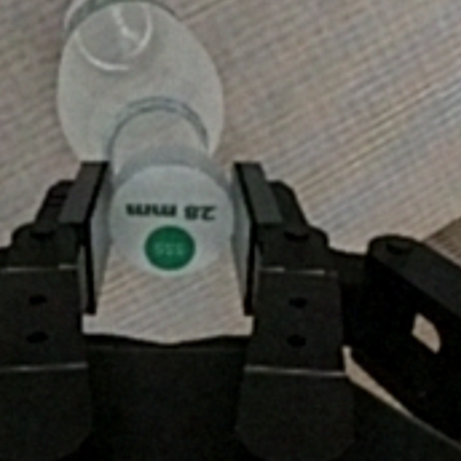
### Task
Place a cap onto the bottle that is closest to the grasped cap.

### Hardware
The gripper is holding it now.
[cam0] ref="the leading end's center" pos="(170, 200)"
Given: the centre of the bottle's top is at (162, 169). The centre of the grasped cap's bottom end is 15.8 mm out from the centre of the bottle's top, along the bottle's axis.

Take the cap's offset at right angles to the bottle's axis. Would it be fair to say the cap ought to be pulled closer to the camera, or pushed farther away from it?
pulled
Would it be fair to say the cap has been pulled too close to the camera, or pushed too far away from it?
pushed
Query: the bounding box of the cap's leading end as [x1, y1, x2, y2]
[110, 142, 231, 253]
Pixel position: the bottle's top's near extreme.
(147, 126)
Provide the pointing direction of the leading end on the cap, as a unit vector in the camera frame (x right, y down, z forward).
[0.00, -0.28, 0.96]
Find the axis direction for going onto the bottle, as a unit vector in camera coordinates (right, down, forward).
[-0.15, -0.29, 0.95]
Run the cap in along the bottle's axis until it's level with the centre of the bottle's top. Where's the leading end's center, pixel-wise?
(162, 177)
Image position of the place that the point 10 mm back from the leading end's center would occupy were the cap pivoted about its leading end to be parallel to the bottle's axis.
(176, 216)
